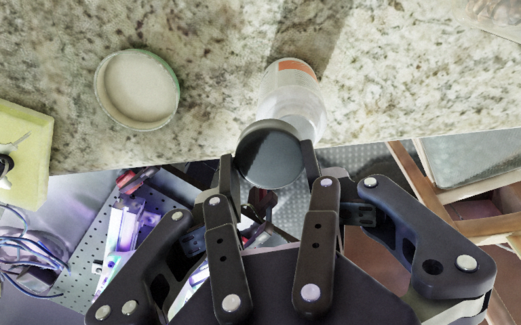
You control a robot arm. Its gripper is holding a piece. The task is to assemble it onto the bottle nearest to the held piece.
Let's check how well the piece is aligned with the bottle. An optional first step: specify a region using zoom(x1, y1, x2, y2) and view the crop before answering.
zoom(210, 70, 350, 210)
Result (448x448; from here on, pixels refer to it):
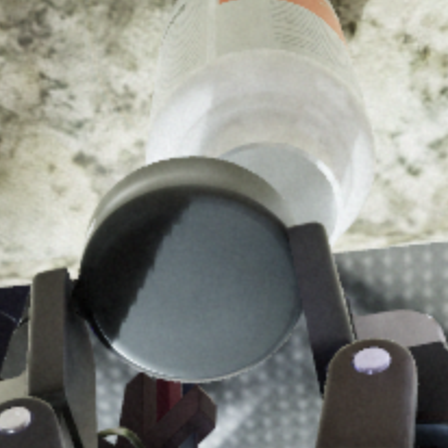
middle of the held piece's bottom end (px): (192, 254)
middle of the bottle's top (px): (264, 214)
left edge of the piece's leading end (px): (84, 257)
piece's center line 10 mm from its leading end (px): (192, 281)
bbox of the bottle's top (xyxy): [186, 142, 342, 281]
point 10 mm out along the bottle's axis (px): (266, 237)
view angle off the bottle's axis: 27 degrees
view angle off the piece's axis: 29 degrees
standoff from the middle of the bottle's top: 20.2 mm
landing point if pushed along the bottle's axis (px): (194, 206)
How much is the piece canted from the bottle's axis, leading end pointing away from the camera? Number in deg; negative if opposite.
0
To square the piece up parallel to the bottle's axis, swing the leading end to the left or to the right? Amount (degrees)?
right, 1 degree
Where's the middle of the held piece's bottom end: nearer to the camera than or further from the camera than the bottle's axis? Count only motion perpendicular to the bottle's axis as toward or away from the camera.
nearer
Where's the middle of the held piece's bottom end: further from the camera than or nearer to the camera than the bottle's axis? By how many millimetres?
nearer, 2.3 mm
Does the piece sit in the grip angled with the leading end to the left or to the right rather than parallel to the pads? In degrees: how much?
right, 1 degree
